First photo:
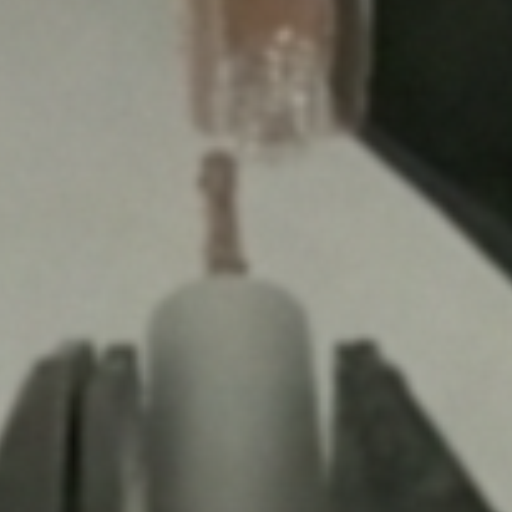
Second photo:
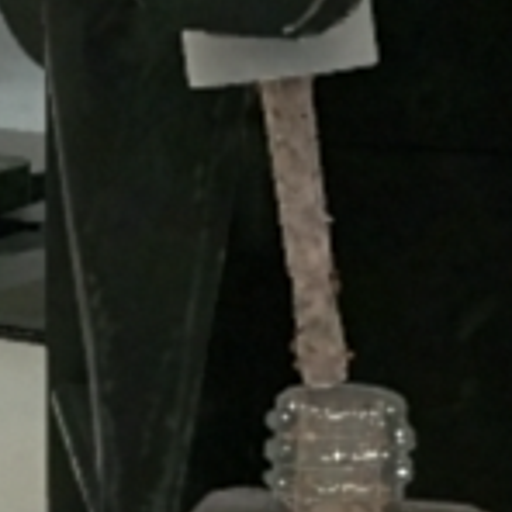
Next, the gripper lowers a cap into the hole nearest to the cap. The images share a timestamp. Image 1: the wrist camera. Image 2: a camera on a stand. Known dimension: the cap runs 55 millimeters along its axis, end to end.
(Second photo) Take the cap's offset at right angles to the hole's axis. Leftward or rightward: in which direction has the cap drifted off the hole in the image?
Leftward
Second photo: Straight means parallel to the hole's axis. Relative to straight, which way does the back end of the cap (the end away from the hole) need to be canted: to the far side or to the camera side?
Camera side
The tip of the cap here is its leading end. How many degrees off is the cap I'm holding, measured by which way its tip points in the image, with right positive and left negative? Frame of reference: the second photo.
8.8°
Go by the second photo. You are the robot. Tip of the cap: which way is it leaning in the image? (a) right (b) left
a
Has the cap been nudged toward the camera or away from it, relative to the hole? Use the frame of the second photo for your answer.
Toward it
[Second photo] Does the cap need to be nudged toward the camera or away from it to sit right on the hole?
Away from it
